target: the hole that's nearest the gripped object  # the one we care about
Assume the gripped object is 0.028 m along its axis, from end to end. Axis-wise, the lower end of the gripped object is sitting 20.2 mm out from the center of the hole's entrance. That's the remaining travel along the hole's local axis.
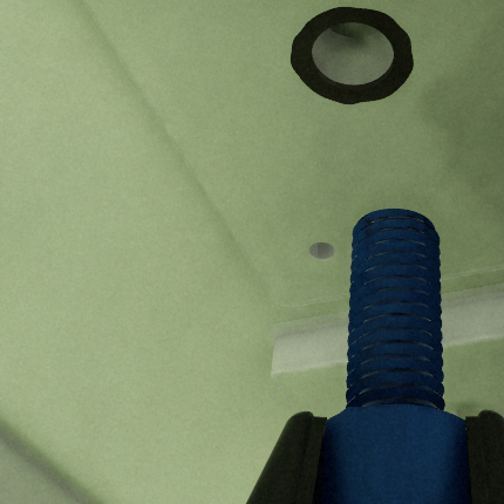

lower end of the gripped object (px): x=396, y=234
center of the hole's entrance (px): x=352, y=57
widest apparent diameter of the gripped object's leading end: 88 px
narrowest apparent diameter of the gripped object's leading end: 51 px
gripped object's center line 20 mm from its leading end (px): x=396, y=432
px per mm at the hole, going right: 9.4
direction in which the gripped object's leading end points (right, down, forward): [0.02, -0.80, 0.60]
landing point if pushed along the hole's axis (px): x=395, y=99
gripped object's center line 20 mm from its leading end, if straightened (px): x=397, y=419

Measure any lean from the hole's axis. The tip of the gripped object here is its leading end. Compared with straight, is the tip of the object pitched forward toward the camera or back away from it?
The tip is pitched forward toward the camera.

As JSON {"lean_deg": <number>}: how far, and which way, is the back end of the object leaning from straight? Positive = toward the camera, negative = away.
{"lean_deg": -6}

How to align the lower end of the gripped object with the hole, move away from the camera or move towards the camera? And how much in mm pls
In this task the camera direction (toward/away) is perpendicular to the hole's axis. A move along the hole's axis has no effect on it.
towards, 5.6 mm

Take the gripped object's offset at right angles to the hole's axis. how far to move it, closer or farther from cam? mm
closer, 5.6 mm

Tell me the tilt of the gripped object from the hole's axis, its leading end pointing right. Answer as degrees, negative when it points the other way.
0

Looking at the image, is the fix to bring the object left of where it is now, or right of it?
The fix is to bring it left.

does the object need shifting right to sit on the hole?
no
